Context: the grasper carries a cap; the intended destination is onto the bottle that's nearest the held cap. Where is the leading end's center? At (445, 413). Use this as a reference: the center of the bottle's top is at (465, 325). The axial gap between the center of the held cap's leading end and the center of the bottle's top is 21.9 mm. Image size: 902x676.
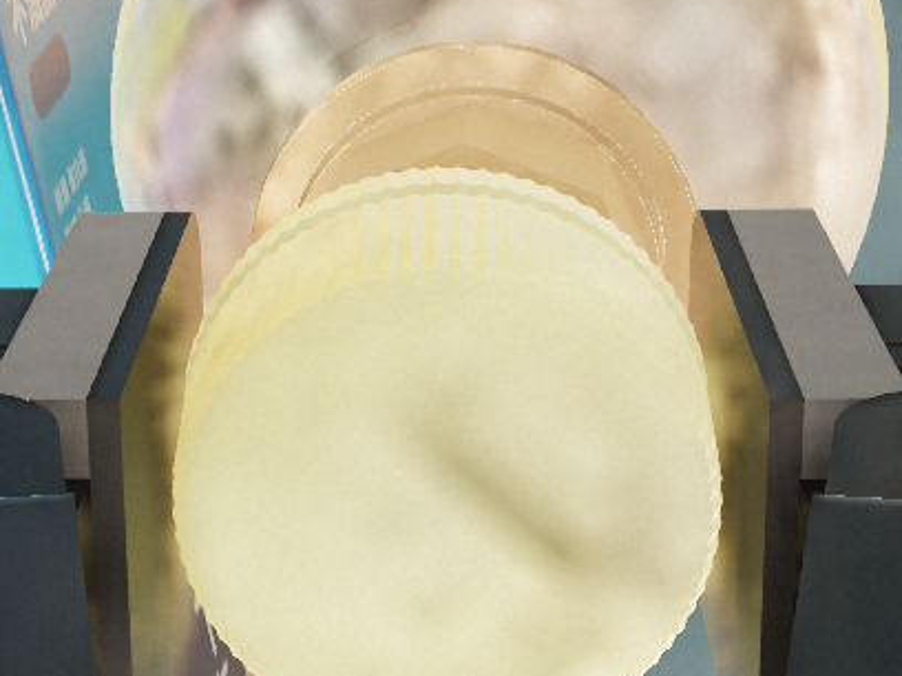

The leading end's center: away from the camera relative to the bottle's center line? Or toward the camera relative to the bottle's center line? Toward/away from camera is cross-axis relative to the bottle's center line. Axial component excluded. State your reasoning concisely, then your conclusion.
Leading end at (445, 413), bottle at (465, 325)
Gap along the axis ≈ 21.9 mm
Pushed straight on, it lands at (469, 286)
Its miss has a component of 39.0 px toward the camera
Scale that way ≈ 14.26 px/mm
Offset = 39.0 / 14.26 = 2.7 mm
So: Toward

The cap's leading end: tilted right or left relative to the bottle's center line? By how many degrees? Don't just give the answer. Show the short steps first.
Leading end at (445, 413)
10 mm back along its center line: (442, 487)
If it were straight, that would be at (431, 483)
The difference has a component of 11.6 px right
At about 18.28 px/mm, that's 11.6 / 18.28 = 0.6 mm
Its rear end leans asin(0.6 / 10) = 3° that way, so its leading end points left
So: Left, 3°

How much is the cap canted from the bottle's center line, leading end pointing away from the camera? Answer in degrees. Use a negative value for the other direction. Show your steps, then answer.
Leading end at (445, 413)
10 mm back along its center line: (442, 487)
If it were straight, that would be at (431, 483)
The difference has a component of 2.2 px away from the camera
At about 16.63 px/mm, that's 2.2 / 16.63 = 0.1 mm
Its rear end leans asin(0.1 / 10) = 1° that way, so its leading end points toward the camera
So: -1

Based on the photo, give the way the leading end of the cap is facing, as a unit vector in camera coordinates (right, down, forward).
[0.05, -0.40, 0.91]

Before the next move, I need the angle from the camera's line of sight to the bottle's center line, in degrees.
21°

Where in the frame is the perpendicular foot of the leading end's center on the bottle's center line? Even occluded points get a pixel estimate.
(441, 456)
